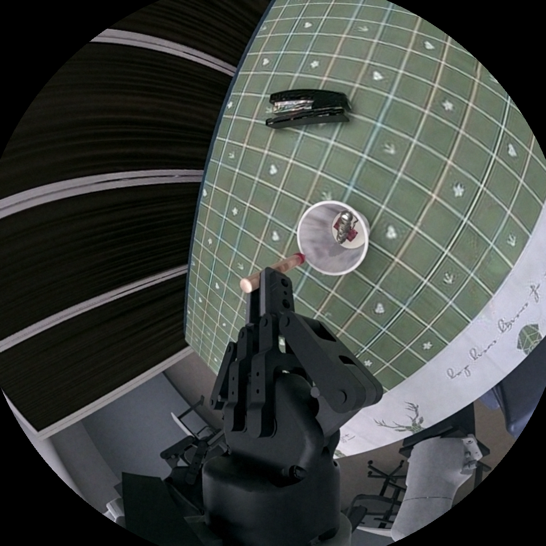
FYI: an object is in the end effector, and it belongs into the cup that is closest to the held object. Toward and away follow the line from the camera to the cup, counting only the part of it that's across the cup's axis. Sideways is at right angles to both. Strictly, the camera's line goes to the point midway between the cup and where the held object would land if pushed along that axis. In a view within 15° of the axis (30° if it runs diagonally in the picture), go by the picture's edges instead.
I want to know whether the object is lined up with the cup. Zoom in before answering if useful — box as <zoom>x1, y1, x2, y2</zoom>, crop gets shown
<zoom>230, 140, 390, 300</zoom>
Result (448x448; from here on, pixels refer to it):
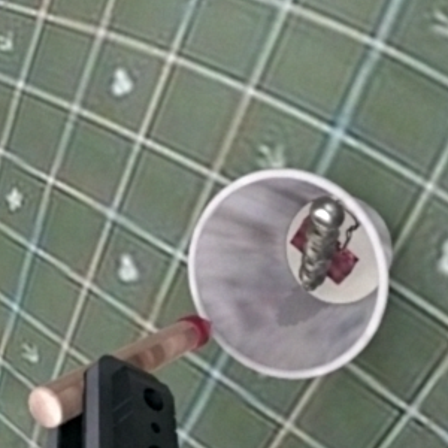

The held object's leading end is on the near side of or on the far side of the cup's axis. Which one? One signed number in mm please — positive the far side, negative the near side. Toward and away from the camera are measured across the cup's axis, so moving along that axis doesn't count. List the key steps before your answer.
Leading end at [211, 322], cup at [281, 276]
Gap along the axis ≈ 0.8 mm
Pushed straight in, it lands at [211, 322]
Its miss has a component of 82.4 px to the far side
Scale that way ≈ 2.51 px/mm
Offset = 82.4 / 2.51 = 32.8 mm
=> 32.8

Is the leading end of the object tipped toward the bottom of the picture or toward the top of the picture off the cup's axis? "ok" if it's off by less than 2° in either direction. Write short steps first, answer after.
Leading end at [211, 322]
50 mm back along its center line: [137, 360]
If it were straight, that would be at [136, 362]
The difference has a component of 1.2 px toward the top of the picture
At about 3.37 px/mm, that's 1.2 / 3.37 = 0.4 mm
Its back end leans asin(0.4 / 50) = 0° that way
=> ok
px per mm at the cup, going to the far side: 2.7
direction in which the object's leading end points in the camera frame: [0.57, -0.29, 0.77]
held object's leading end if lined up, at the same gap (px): [280, 277]
